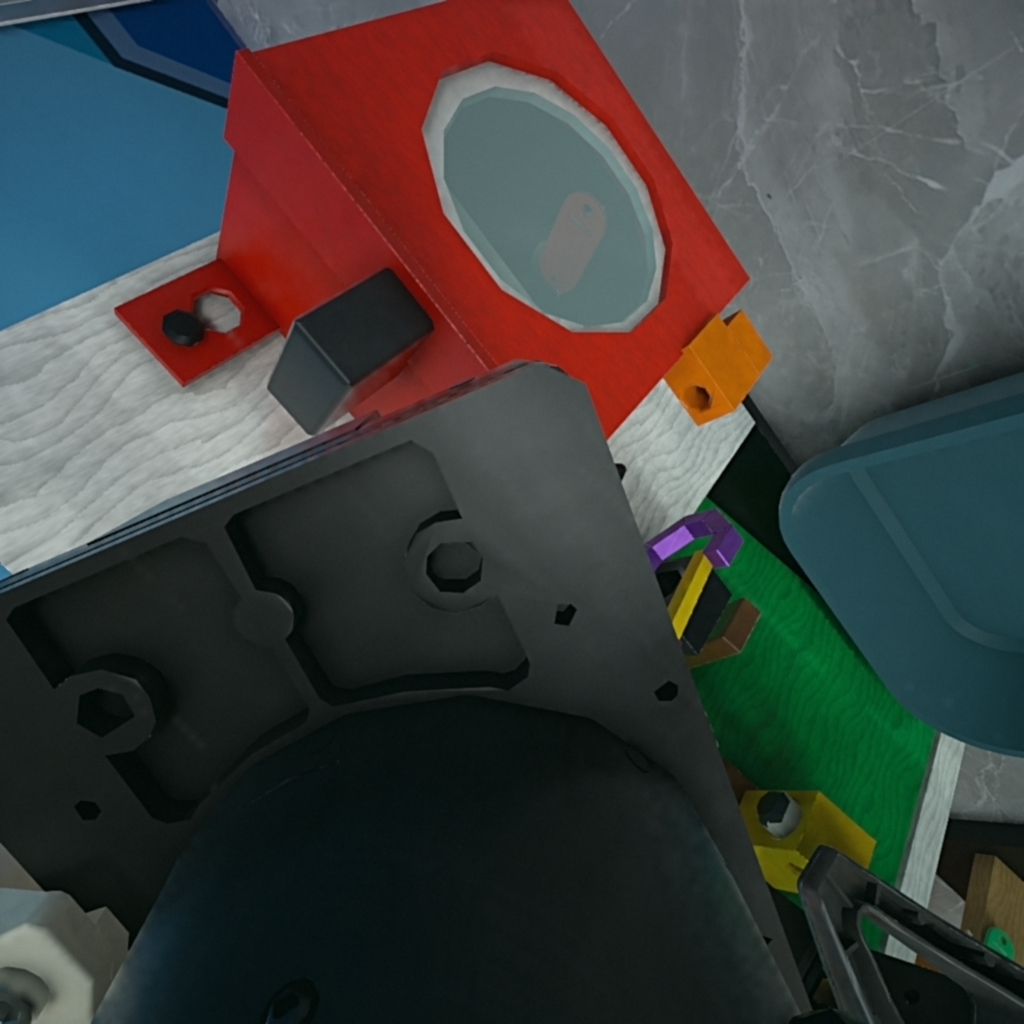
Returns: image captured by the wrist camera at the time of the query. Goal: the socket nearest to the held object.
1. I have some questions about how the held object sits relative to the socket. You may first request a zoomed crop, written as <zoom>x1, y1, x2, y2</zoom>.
<zoom>570, 360, 750, 540</zoom>
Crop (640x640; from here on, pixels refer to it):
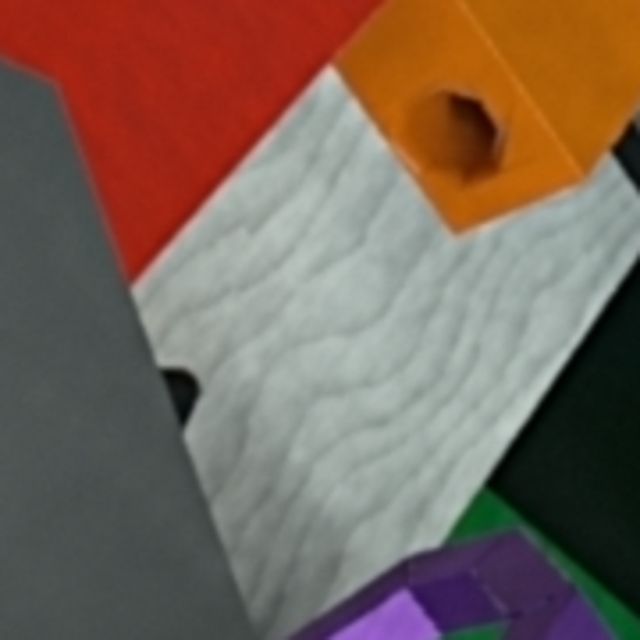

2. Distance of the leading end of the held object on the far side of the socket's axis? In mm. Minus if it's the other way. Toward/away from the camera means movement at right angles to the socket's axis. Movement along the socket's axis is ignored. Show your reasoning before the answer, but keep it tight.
Leading end at (189, 382), socket at (448, 137)
Gap along the axis ≈ 46.9 mm
Pushed straight in, it lands at (422, 103)
Its miss has a component of 11.7 px towards the camera
Scale that way ≈ 8.22 px/mm
Offset = 11.7 / 8.22 = 1.4 mm
Answer: -1.4

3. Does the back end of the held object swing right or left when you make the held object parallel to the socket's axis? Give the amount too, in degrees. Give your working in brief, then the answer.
Leading end at (189, 382)
10 mm back along its center line: (107, 435)
If it were straight, that would be at (131, 452)
The difference has a component of 29.0 px left
At about 11.81 px/mm, that's 29.0 / 11.81 = 2.5 mm
Its back end leans asin(2.5 / 10) = 14° that way, so its leading end points right
Answer: 14° right
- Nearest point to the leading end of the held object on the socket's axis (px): (219, 420)
